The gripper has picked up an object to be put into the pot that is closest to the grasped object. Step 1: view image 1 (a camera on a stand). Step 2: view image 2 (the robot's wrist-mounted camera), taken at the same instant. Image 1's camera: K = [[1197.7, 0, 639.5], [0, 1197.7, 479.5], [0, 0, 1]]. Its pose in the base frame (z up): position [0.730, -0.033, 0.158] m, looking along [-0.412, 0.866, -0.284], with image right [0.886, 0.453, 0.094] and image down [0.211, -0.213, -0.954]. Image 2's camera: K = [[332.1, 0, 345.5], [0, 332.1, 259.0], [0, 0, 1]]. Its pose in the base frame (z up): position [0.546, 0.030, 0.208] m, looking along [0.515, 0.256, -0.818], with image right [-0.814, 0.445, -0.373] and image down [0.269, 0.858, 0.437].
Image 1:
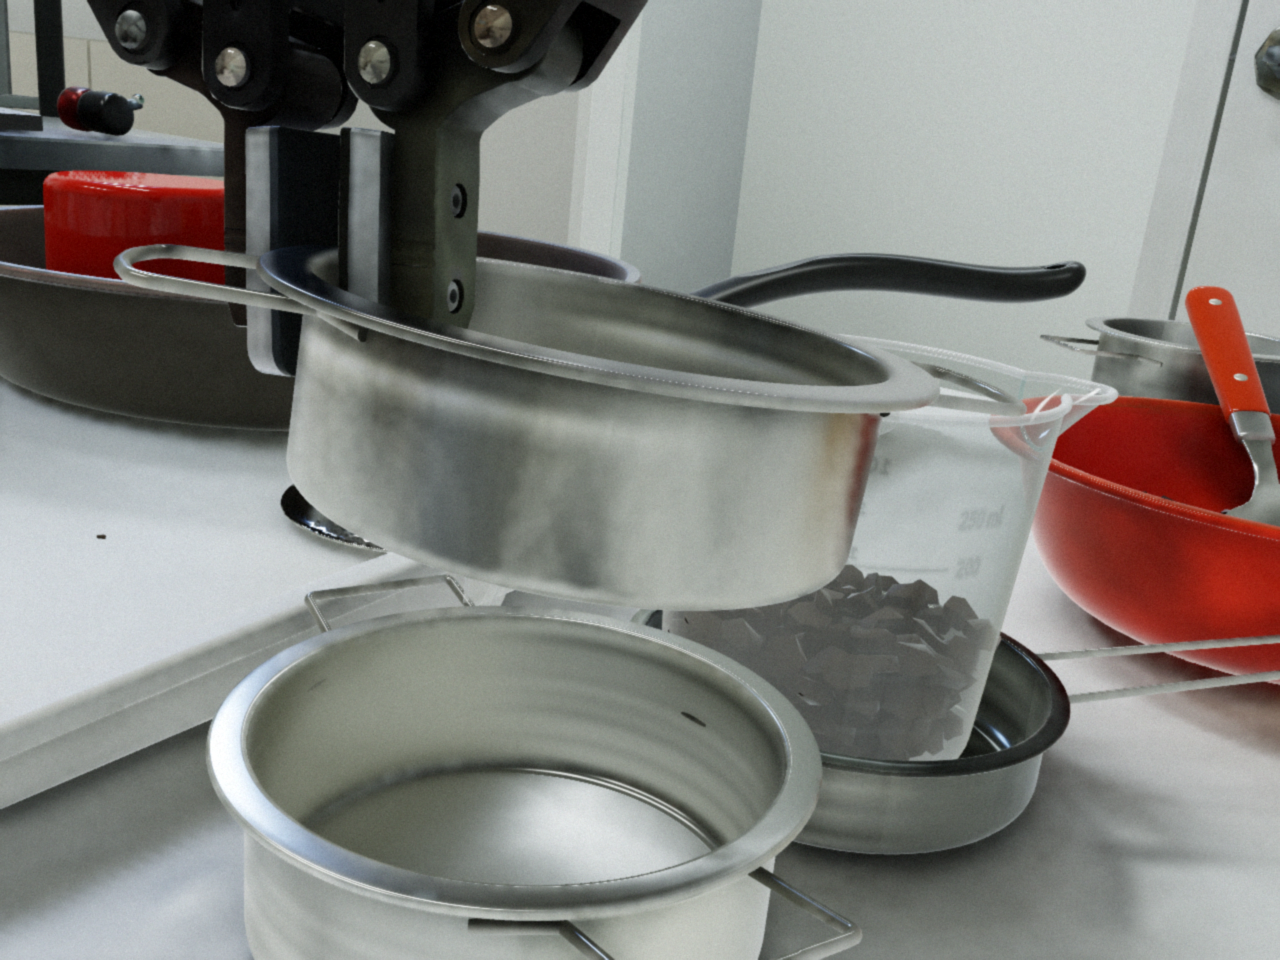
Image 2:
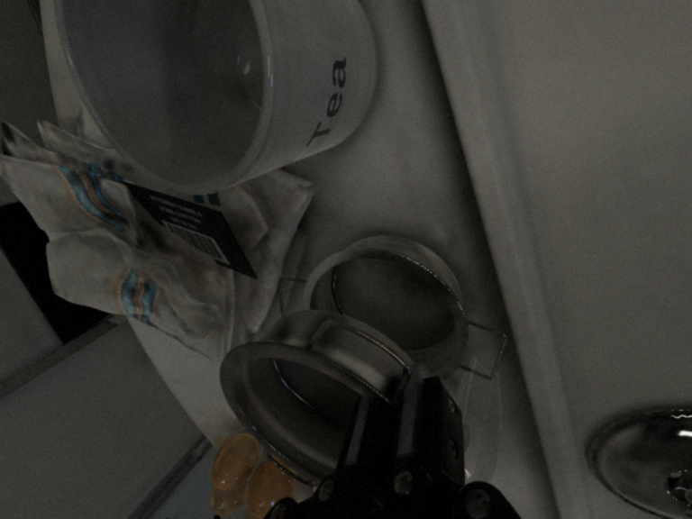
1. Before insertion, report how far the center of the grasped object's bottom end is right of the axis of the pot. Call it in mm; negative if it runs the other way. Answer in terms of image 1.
+4.8

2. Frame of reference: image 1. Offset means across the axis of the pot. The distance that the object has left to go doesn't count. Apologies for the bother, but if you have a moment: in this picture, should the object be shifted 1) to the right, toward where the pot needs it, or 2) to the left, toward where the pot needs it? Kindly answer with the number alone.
2

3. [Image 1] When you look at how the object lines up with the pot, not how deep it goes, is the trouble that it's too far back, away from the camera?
No

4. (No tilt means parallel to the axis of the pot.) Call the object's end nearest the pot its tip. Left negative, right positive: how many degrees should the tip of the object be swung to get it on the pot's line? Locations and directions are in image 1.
5°

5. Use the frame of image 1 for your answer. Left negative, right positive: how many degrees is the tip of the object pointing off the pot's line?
-5°

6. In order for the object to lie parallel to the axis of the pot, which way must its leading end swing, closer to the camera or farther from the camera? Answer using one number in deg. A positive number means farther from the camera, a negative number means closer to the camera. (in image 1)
+1

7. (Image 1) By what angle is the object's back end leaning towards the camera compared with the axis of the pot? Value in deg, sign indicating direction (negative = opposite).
-1
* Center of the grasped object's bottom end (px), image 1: (571, 504)
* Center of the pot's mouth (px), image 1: (523, 721)
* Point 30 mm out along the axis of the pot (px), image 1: (536, 550)
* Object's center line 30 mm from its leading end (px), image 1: (606, 312)
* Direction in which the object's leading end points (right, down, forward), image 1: [-0.19, 0.95, 0.26]
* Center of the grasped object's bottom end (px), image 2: (343, 376)
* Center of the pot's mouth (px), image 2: (377, 326)
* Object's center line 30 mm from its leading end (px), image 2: (314, 432)
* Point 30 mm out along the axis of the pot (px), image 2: (359, 362)
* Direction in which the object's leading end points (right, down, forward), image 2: [0.40, -0.51, 0.76]
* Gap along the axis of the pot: 38.9 mm
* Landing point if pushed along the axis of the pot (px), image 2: (369, 328)
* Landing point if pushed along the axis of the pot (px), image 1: (552, 731)
